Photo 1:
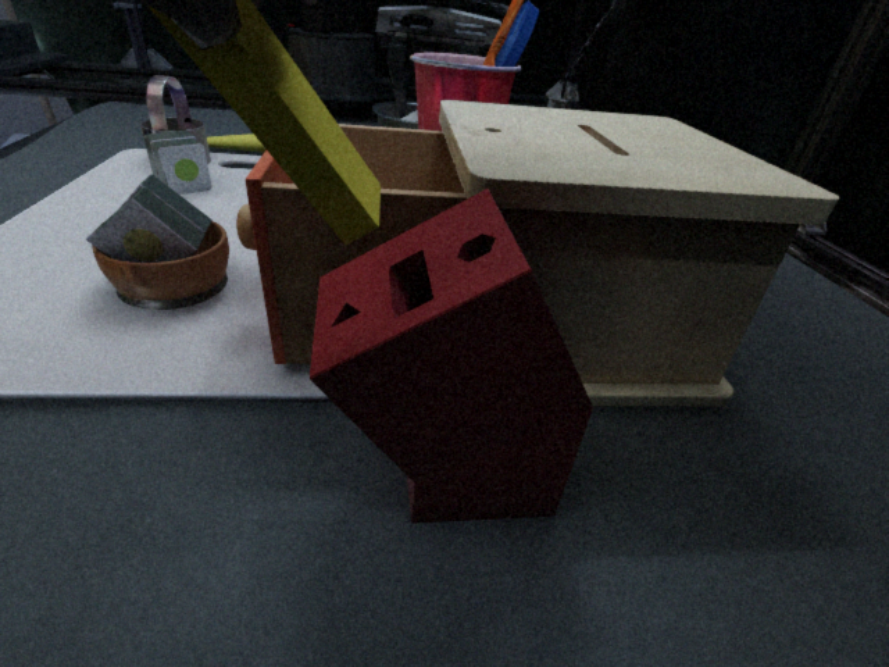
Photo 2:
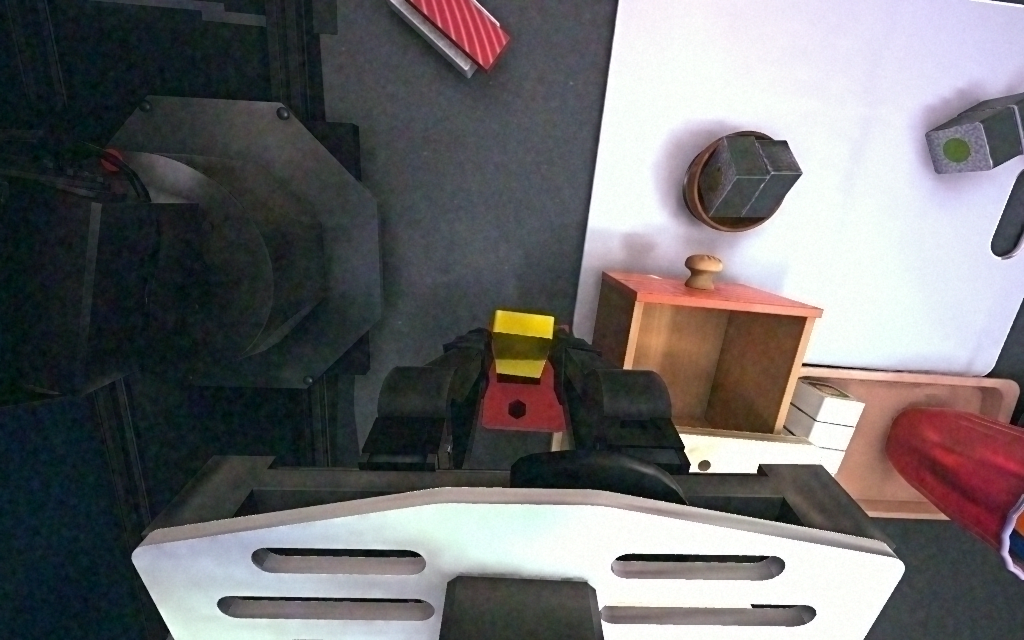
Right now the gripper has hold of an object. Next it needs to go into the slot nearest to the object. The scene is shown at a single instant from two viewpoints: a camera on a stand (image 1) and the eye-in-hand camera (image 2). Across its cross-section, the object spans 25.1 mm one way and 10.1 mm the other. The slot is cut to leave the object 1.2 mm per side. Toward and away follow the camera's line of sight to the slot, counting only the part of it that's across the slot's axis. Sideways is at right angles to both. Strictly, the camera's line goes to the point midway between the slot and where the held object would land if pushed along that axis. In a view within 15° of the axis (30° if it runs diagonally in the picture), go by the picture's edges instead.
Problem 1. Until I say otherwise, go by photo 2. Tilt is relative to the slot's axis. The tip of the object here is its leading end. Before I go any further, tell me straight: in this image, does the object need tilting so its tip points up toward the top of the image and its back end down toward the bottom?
Yes

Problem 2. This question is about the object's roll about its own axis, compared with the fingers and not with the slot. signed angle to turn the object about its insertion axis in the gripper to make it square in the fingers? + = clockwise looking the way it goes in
-5.3°

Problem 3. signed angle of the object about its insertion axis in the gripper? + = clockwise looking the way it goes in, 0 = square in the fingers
+5.3°

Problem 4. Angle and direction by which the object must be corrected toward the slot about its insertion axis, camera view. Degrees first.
3.8° counterclockwise
